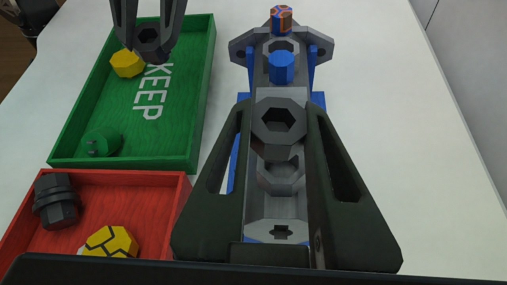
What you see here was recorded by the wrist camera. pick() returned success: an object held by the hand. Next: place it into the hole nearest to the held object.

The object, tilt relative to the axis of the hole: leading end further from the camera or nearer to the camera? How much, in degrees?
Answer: further, 1°
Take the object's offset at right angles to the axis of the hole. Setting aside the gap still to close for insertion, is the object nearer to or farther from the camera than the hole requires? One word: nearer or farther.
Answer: nearer
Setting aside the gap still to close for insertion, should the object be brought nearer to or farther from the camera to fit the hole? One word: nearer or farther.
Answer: farther
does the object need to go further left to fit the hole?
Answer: no
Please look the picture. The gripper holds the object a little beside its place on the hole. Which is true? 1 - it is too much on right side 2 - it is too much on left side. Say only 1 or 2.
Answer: 2
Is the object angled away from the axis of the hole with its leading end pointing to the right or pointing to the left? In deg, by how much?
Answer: left, 6°
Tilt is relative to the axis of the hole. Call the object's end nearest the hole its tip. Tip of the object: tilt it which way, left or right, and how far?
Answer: 6° to the right
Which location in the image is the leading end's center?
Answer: (273, 147)
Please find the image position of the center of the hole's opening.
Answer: (281, 161)
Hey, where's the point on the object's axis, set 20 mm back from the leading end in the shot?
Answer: (278, 120)
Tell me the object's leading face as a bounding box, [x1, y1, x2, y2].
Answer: [255, 133, 291, 163]
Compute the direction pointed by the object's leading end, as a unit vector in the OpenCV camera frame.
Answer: [-0.04, 0.56, 0.83]
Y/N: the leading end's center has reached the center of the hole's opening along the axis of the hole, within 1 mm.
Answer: no
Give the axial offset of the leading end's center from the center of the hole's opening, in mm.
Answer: 17.6 mm
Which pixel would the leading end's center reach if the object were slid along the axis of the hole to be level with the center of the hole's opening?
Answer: (273, 167)
